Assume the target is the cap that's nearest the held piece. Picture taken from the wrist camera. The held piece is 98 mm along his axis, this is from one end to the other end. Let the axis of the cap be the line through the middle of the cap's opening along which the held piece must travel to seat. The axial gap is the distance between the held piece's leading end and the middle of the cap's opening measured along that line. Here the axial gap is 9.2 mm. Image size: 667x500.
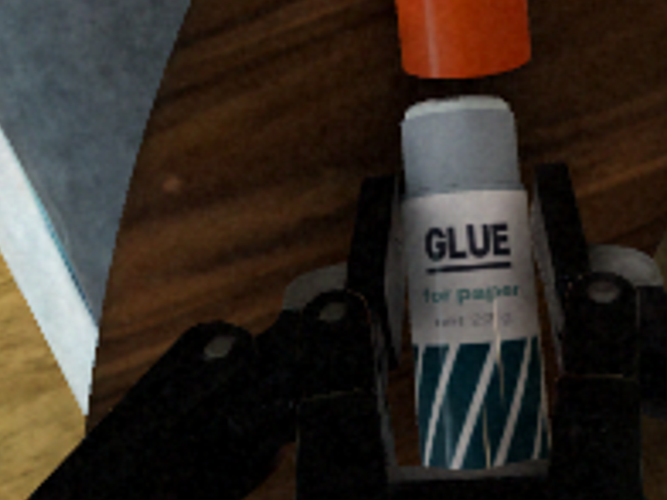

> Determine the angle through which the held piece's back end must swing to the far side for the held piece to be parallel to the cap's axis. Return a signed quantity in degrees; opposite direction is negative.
26
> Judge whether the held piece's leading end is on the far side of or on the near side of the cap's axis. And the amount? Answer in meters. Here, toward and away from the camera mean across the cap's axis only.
Hard to tell from this view: somewhere between 0.0040 m to the near side and 0.0100 m to the far side. A closer look or another angle would help.
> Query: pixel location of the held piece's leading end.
(456, 105)
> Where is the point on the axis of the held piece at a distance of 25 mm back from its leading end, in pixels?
(466, 221)
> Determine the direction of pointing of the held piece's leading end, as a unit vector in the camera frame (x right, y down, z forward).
[-0.08, -0.99, 0.15]
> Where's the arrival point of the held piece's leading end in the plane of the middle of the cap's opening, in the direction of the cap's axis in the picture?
(452, 63)
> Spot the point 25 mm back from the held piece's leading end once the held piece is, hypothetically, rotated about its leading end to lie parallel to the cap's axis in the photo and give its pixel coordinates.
(466, 211)
